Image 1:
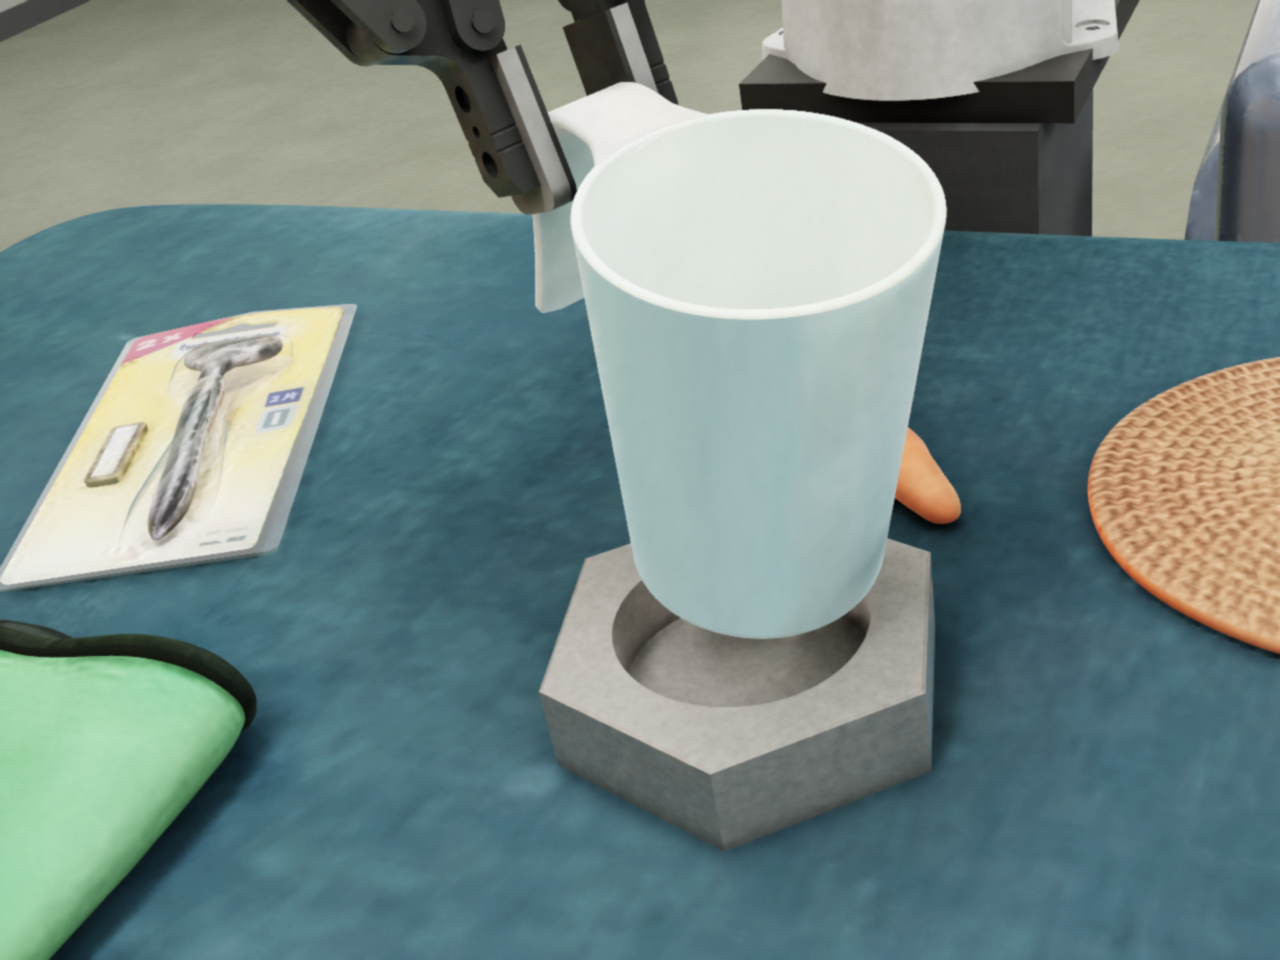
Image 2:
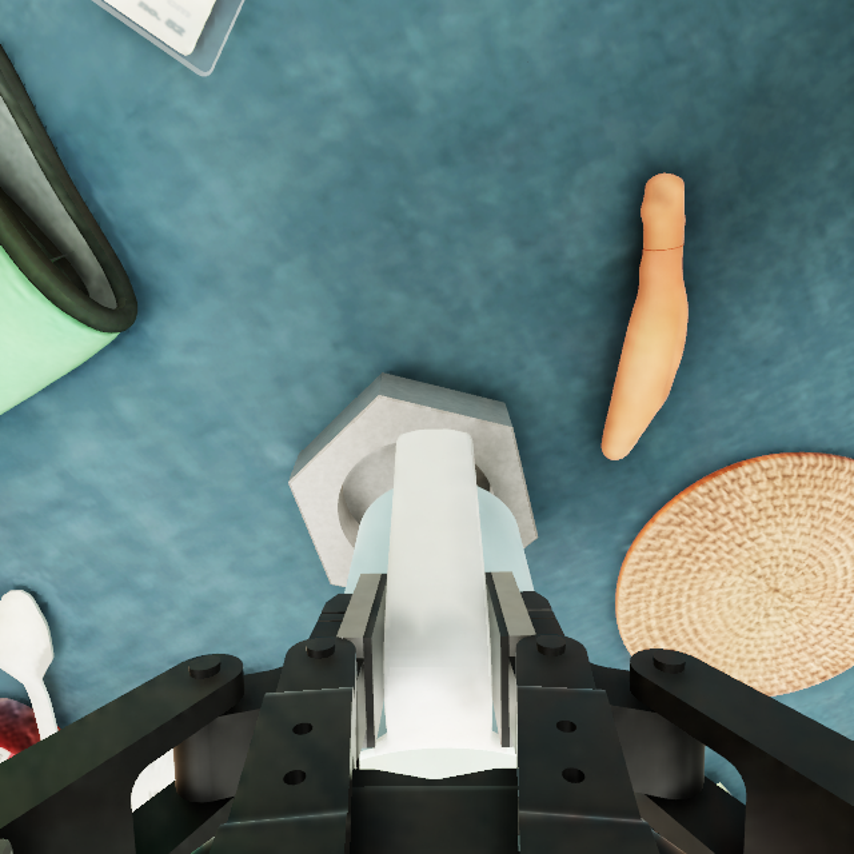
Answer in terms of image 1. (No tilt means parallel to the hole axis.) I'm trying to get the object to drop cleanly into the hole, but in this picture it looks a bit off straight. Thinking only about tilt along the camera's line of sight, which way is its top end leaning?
Toward the camera
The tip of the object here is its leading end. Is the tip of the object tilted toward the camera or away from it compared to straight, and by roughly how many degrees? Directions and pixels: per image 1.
Away from the camera, 10.6°
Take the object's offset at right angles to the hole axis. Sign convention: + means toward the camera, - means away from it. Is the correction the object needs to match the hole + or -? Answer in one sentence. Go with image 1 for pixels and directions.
The correction is +.
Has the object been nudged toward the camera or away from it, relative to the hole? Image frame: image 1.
Away from it
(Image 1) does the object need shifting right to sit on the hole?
no
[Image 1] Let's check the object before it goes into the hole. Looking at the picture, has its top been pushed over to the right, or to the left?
Right
